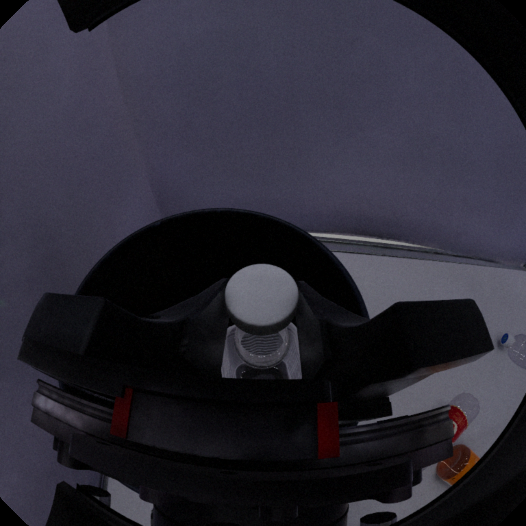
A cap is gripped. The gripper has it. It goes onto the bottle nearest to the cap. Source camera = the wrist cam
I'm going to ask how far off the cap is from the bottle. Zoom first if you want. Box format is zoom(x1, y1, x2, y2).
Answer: zoom(210, 260, 330, 380)
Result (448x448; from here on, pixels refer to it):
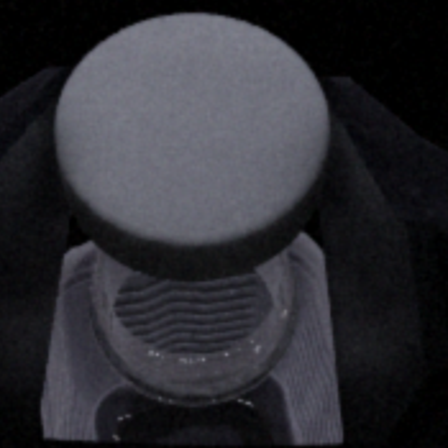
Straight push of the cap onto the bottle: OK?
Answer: No. Shift the cap 4.9 mm towards the camera. Then guide it straight on.
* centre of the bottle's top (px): [192, 271]
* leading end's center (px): [192, 162]
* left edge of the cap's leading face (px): [62, 165]
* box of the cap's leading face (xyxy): [62, 57, 323, 282]
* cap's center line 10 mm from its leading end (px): [191, 126]
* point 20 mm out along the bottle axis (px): [190, 224]
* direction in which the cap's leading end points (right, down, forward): [0.01, 0.64, 0.76]
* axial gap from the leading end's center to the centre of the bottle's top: 32.1 mm
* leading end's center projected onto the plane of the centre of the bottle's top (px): [195, 246]
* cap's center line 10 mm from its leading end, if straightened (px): [191, 128]
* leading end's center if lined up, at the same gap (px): [188, 191]
